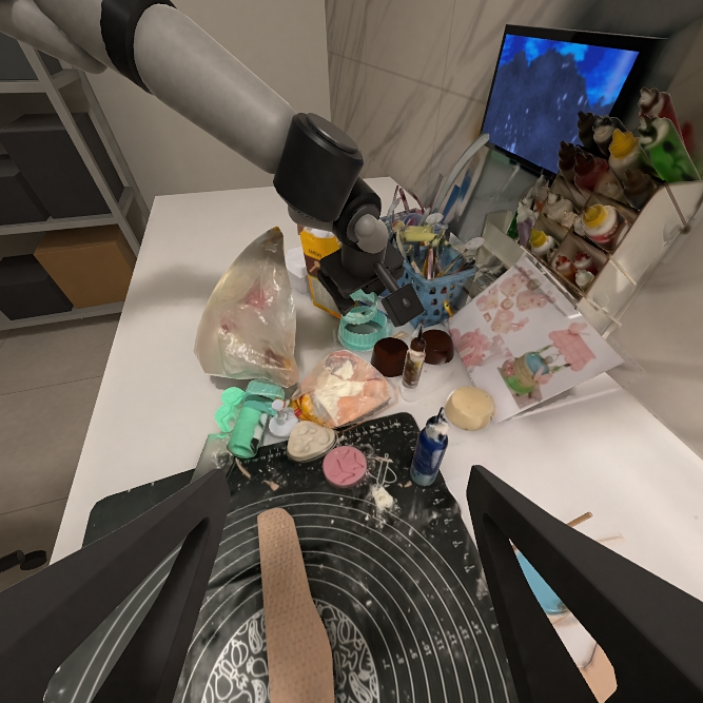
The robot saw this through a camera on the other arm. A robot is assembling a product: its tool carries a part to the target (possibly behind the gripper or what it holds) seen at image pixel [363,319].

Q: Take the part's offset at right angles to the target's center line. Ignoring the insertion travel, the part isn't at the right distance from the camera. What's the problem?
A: It's too far from the camera.

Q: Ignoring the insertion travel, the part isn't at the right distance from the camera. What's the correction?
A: Bring it closer to the camera.

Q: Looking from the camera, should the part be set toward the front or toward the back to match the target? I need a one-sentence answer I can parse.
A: It should be set toward the front.

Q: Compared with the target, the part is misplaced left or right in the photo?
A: Left

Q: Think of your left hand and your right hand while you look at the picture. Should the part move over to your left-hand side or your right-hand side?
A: It should move over to the right-hand side.

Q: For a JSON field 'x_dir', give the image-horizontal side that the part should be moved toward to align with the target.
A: right

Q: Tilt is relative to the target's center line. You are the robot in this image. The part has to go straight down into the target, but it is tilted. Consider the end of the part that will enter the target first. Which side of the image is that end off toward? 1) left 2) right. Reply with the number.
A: 2

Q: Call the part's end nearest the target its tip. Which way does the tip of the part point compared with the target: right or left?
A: Right

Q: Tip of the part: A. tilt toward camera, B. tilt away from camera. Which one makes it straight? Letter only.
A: A

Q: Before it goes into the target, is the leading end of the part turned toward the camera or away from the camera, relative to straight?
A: away

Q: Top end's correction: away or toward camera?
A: away
